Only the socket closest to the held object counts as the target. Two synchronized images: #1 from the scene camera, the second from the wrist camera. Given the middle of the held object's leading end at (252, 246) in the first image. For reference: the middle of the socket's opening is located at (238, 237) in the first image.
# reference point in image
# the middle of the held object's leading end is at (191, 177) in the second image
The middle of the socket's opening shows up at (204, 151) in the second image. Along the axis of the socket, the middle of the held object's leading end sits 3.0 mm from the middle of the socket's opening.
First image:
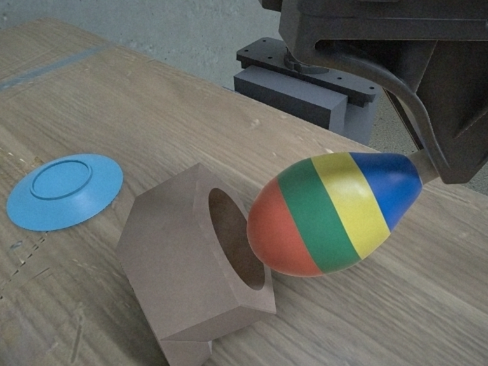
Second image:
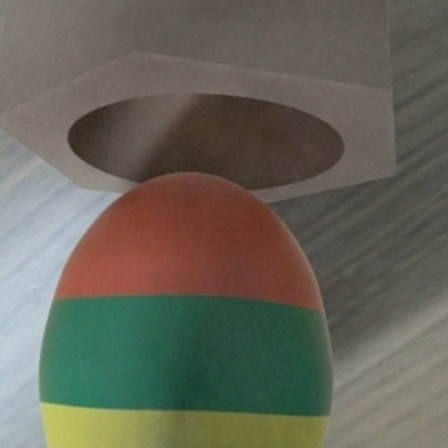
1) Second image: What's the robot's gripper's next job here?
Move the held object 2.4 mm right and 8.5 mm toward the camera. Then push it straight in.
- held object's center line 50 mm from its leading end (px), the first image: (340, 204)
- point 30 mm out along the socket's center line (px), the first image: (290, 212)
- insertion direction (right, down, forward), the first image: [-0.86, 0.44, 0.23]
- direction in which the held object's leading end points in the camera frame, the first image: [-0.87, 0.45, 0.22]
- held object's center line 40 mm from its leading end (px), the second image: (185, 370)
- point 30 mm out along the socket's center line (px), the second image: (198, 297)
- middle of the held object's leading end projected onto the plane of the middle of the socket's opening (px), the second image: (192, 164)
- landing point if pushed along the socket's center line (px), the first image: (247, 248)
